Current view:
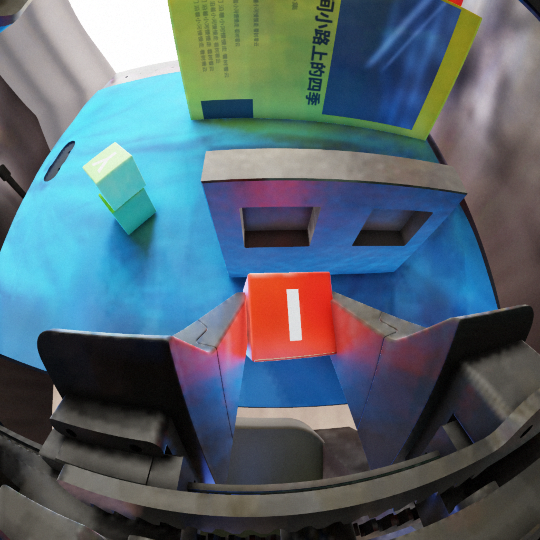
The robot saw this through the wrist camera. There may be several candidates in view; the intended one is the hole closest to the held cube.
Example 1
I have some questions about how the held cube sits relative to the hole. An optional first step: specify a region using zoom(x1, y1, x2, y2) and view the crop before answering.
zoom(130, 100, 390, 360)
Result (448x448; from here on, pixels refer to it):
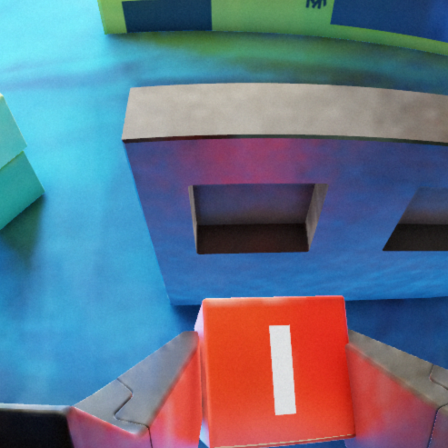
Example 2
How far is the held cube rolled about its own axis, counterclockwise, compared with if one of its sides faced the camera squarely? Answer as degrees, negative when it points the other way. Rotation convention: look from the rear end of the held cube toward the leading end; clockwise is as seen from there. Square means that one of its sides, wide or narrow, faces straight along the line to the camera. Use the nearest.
-12
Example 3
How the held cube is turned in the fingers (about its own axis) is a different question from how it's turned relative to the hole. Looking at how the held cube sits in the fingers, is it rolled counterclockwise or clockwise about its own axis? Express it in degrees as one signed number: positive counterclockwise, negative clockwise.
-7
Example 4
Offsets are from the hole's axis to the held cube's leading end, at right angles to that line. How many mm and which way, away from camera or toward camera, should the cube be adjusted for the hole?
6 mm away from the camera.
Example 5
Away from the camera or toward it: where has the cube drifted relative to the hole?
Toward it
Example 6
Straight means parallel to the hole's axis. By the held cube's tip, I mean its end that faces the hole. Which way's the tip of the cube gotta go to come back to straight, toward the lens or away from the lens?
Away
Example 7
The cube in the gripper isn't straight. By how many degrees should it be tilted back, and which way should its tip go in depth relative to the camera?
10°, tip away from the camera
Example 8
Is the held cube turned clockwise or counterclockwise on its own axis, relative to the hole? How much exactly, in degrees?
Clockwise, 7°
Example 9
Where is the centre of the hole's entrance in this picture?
(256, 222)
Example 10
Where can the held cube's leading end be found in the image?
(261, 311)
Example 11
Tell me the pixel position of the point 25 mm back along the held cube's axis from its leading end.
(269, 419)
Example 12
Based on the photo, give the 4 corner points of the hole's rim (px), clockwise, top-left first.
(187, 185), (329, 183), (308, 252), (196, 254)
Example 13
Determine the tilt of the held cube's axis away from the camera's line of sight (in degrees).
78°
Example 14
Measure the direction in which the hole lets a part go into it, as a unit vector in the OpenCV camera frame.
[-0.04, -0.91, 0.41]
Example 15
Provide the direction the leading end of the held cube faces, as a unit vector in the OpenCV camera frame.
[-0.06, -0.97, 0.25]
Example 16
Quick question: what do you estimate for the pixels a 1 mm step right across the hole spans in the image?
3.7
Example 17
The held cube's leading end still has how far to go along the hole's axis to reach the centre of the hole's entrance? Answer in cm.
2.8 cm
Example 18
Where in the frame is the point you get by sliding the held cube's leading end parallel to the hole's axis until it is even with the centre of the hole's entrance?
(255, 210)
